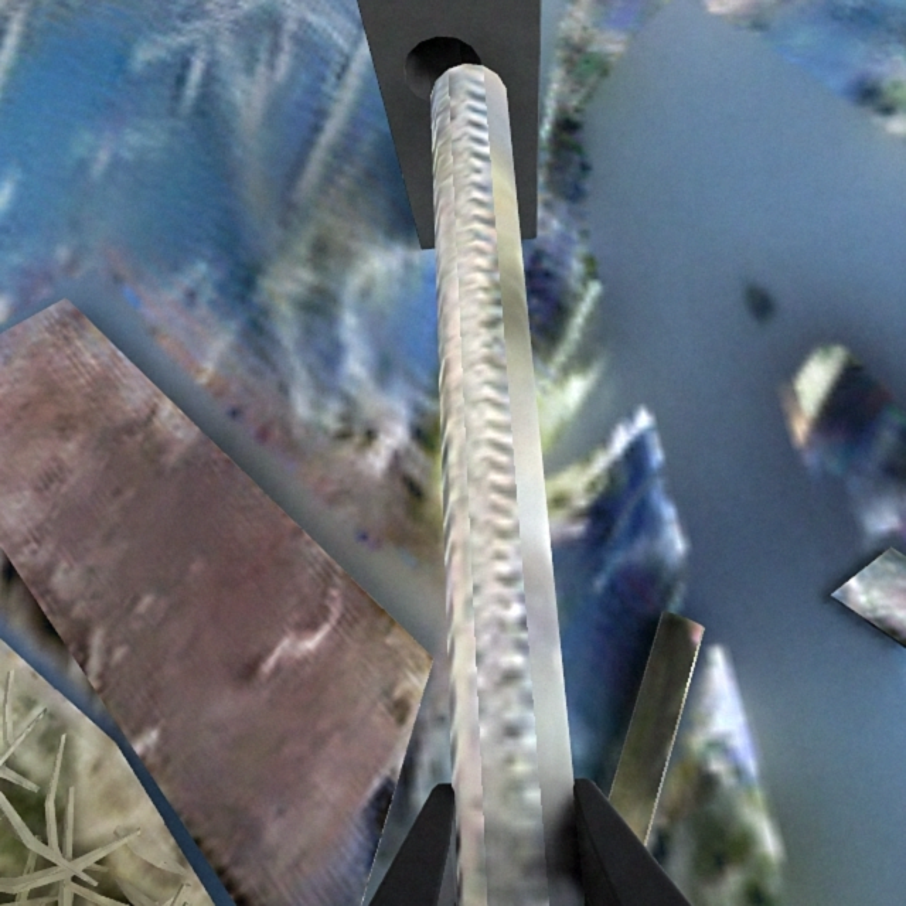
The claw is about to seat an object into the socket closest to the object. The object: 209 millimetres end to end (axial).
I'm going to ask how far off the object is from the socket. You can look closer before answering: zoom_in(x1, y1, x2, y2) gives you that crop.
zoom_in(240, 10, 670, 440)
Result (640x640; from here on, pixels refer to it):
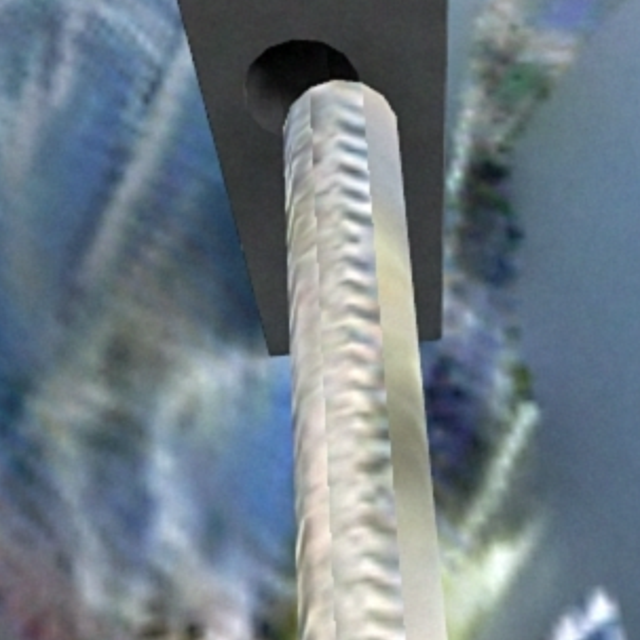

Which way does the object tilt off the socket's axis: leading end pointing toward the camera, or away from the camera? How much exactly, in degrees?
Away, 6°

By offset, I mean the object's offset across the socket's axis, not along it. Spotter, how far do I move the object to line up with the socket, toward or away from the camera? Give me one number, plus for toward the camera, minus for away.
-1.8 mm

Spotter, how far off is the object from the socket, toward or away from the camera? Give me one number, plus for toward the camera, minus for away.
+1.8 mm

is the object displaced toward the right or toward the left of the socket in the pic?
toward the right
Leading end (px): (340, 132)
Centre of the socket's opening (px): (301, 91)
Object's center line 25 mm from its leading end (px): (347, 250)
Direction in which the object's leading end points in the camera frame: [-0.03, -0.91, 0.41]
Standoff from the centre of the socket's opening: 10.8 mm
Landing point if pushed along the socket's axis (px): (337, 79)
